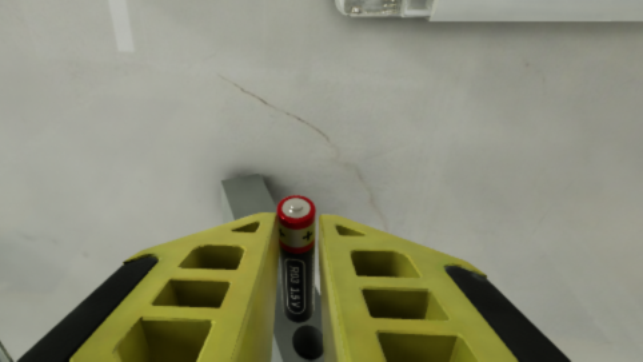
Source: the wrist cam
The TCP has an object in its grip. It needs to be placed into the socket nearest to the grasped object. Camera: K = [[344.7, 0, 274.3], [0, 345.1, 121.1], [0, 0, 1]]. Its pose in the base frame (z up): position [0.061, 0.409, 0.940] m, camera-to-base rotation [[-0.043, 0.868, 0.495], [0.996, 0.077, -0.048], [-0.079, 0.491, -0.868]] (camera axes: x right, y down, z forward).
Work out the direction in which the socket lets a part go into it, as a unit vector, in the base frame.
[1.00, 0.00, 0.00]

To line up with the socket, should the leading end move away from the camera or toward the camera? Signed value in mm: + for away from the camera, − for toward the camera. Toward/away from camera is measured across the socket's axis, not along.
-1.1

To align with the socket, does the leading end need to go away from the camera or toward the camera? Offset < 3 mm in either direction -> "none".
none

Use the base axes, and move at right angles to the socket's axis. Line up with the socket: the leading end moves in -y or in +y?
+y

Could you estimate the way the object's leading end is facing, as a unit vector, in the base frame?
[1.00, 0.09, -0.01]

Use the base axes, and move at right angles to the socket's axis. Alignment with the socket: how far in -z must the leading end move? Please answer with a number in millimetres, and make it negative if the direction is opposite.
-1.8

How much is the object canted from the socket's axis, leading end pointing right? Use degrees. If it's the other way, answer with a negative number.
+5

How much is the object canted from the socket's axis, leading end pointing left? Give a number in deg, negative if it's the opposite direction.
-5

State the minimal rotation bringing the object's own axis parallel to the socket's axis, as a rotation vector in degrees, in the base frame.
[0, 0, -5]

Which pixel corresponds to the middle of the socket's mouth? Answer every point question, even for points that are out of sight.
(308, 342)

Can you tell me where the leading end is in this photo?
(298, 308)

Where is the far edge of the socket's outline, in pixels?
(311, 325)

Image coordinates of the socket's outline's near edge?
(306, 359)

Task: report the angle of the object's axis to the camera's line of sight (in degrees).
32°

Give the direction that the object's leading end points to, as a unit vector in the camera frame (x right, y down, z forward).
[0.05, 0.87, 0.50]

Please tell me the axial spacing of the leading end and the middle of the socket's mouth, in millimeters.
15.3 mm

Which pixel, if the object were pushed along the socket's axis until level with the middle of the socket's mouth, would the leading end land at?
(295, 335)

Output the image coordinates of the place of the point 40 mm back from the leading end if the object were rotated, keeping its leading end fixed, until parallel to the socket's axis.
(310, 217)

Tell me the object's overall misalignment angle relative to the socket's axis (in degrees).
5°

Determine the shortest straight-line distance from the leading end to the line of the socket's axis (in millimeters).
5.1 mm
